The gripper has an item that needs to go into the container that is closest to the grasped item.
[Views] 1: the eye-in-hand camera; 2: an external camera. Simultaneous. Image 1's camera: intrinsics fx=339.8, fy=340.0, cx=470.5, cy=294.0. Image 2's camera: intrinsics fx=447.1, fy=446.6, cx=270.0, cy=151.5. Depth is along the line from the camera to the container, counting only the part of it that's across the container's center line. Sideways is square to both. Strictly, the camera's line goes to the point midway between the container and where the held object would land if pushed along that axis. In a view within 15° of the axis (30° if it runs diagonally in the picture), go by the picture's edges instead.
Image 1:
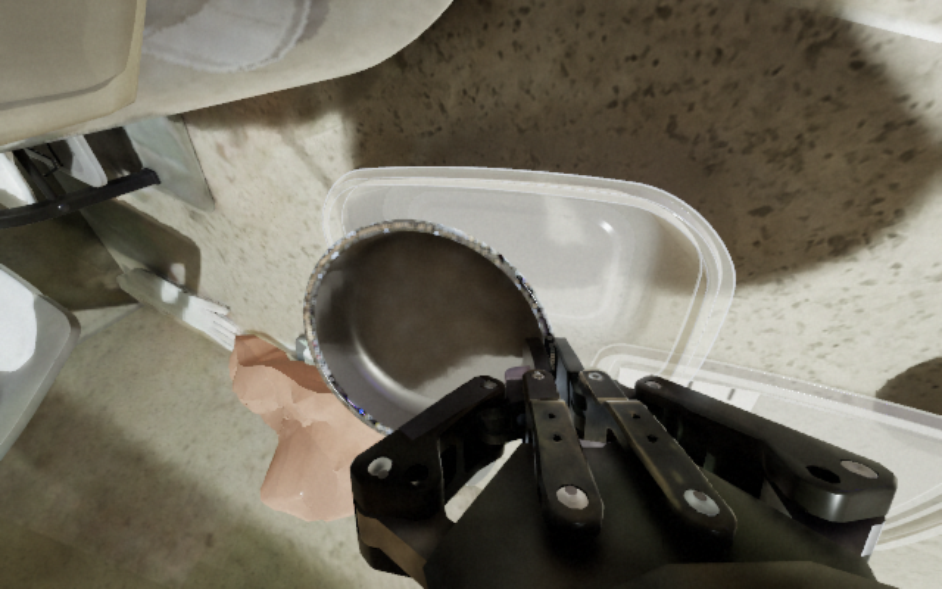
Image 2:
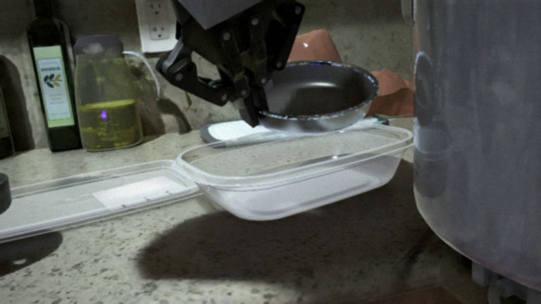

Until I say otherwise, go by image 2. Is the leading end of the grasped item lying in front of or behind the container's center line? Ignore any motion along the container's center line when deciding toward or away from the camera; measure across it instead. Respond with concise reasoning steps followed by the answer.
Image 2: leading end at [309, 109], container at [297, 144]
Image 1: leading end at [437, 329], container at [483, 301]
Let g be the gap along the axis, d the offset away from image 2's camera, and s the offset to the right in image 2
s ≈ 13.6 mm
In image 2 it looks 33.4 mm out along the axis: 0.98 g + 0.22 d = 33.4
In image 1 it looks 27.1 mm out along the axis: 0.72 g + 0.69 d - 0.09 s = 27.1
Solving: g = 32.5 mm, d = 7.2 mm
So: behind
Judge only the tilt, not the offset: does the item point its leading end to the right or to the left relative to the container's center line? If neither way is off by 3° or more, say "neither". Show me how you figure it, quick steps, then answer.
Leading end at [309, 109]
20 mm back along its center line: [308, 91]
If it were straight, that would be at [307, 89]
The difference has a component of 0.4 px to the right
At about 1.02 px/mm, that's 0.4 / 1.02 = 0.4 mm
Its back end leans asin(0.4 / 20) = 1° that way, so its leading end points to the left
So: neither
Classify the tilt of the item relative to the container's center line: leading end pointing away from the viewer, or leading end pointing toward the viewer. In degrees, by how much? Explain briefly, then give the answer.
If it were straight, the item would be seen about 82° from end-on
It's seen about 63° from end-on
Its back end leans 82 - 63 = 19° toward the viewer, so its leading end points away from the viewer
So: 19° away
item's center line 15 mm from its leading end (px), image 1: [427, 342]
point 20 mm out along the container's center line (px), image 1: [470, 322]
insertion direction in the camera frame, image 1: [0.40, -0.60, 0.70]
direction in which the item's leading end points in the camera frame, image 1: [0.25, -0.38, 0.89]
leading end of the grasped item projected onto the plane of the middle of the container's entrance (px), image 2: [310, 141]
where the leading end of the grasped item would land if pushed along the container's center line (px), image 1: [461, 294]
